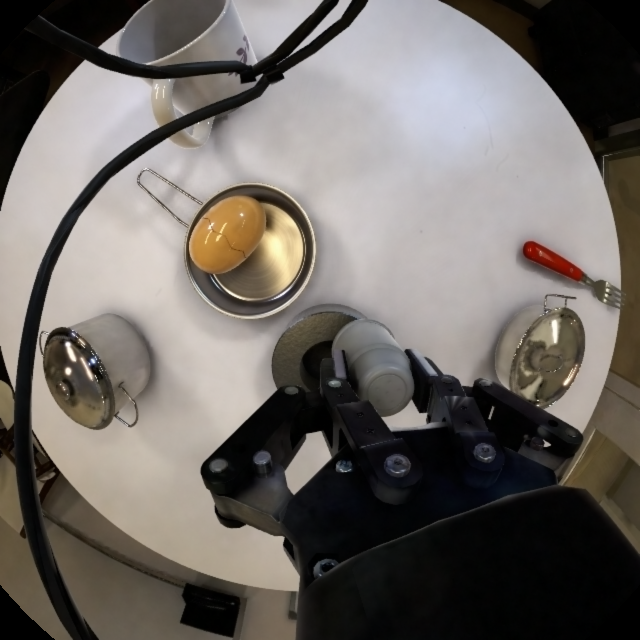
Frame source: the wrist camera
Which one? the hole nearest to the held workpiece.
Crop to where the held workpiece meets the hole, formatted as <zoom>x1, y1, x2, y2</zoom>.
<zoom>270, 200, 500, 430</zoom>
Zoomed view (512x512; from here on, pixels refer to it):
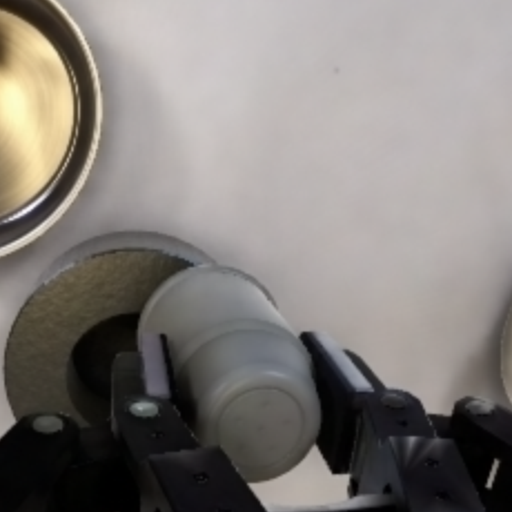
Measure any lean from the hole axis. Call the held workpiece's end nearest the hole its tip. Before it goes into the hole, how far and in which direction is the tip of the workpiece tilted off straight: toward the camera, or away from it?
3.4° away from the camera
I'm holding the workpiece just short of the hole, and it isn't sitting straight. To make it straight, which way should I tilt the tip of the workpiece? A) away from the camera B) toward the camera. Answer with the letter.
B
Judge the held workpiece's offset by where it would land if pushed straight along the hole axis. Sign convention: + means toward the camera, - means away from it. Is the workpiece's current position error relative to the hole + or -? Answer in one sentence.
The error is +.
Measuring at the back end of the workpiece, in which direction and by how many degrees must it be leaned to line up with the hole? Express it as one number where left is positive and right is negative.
+2.1°
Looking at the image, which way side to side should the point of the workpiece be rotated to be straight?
Right
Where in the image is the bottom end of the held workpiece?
(209, 334)
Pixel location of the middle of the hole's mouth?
(135, 378)
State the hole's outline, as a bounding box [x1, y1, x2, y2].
[65, 312, 204, 439]
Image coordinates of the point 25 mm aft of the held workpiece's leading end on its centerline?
(223, 359)
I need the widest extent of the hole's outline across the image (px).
139
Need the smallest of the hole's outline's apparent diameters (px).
126
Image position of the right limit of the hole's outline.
(204, 365)
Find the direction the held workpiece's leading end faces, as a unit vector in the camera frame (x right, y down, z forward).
[-0.01, -0.18, 0.98]
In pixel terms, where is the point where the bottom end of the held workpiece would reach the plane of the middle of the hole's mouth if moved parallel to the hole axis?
(206, 327)
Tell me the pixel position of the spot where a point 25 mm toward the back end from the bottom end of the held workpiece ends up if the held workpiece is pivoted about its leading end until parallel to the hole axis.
(220, 365)
